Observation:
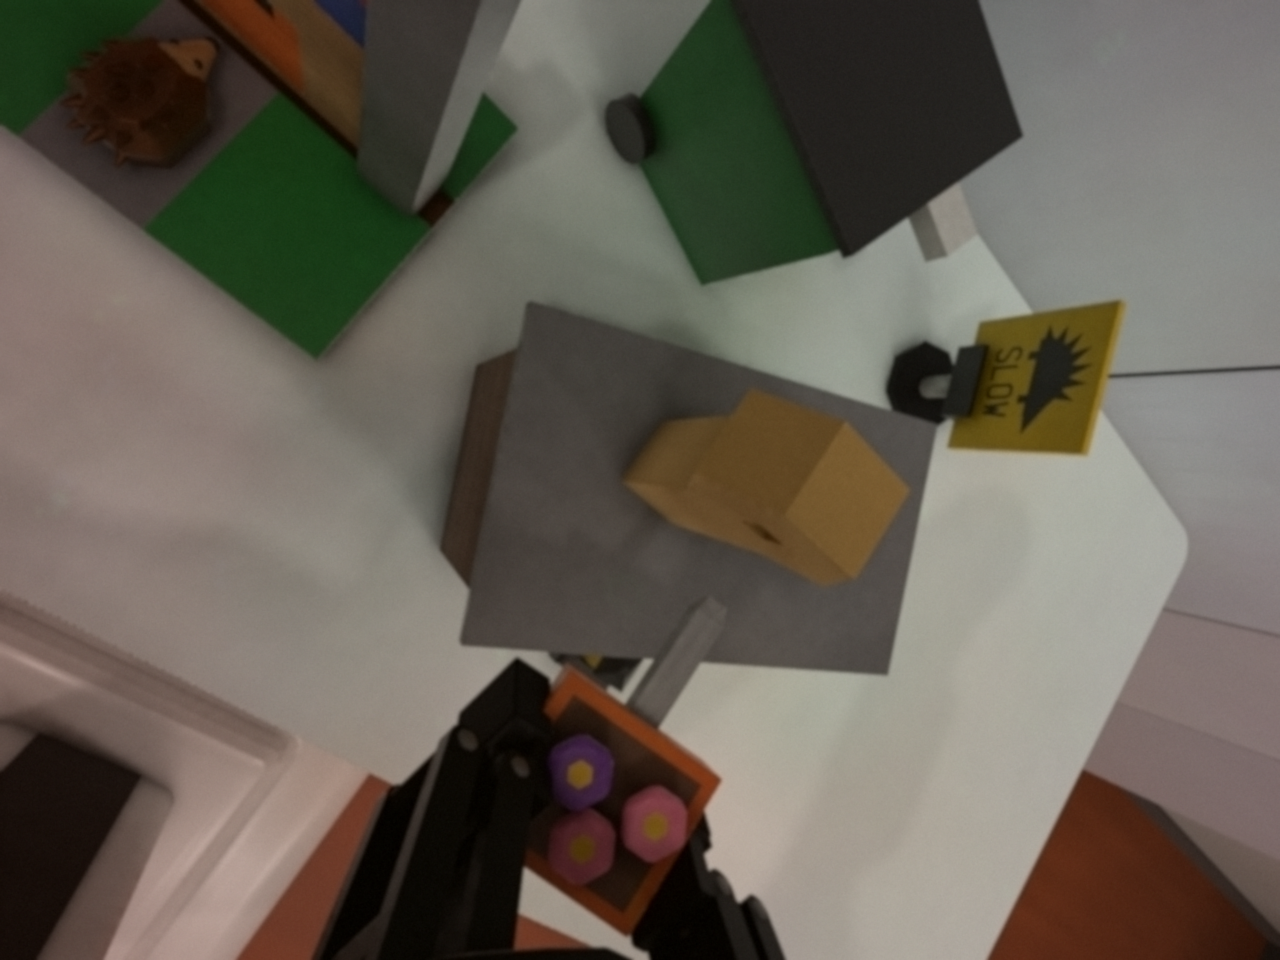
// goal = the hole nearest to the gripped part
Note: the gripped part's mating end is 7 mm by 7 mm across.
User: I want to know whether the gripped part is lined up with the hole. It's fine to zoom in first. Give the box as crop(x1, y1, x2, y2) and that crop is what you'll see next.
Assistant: crop(600, 450, 890, 740)
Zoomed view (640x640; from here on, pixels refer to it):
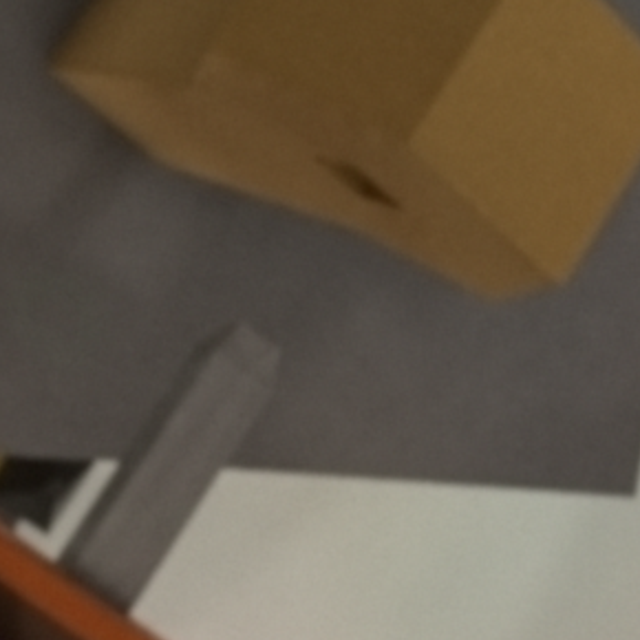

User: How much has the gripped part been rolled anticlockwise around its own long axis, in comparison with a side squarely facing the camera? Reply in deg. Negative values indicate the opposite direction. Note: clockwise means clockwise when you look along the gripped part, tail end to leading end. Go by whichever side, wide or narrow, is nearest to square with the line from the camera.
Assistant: -14

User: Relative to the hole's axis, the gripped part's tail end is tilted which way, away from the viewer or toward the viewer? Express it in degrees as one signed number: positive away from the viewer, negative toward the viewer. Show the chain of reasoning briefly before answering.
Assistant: If it were straight, the gripped part would be seen about 84° from end-on
It's seen about 82° from end-on
Its tail end leans 84 - 82 = 2° toward the viewer, so its leading end points away from the viewer
Answer: -2

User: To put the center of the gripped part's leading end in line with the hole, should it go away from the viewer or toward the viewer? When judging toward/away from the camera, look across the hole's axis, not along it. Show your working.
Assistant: Leading end at (255, 334), hole at (358, 182)
Gap along the axis ≈ 22.0 mm
Pushed straight in, it lands at (377, 147)
Its miss has a component of 40.0 px toward the viewer
Scale that way ≈ 2.31 px/mm
Offset = 40.0 / 2.31 = 17.3 mm
Answer: Away

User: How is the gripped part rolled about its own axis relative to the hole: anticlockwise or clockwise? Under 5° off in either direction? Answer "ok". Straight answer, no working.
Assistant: Anticlockwise

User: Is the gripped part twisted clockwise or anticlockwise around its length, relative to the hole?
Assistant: Anticlockwise

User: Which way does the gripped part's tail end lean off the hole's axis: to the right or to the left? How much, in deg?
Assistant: 0°

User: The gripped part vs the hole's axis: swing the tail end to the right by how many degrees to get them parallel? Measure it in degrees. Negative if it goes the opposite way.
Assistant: 0
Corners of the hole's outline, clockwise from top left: (312, 155), (356, 166), (406, 210), (360, 198)
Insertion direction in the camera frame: [0.57, -0.80, 0.19]
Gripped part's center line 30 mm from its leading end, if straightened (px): (75, 607)
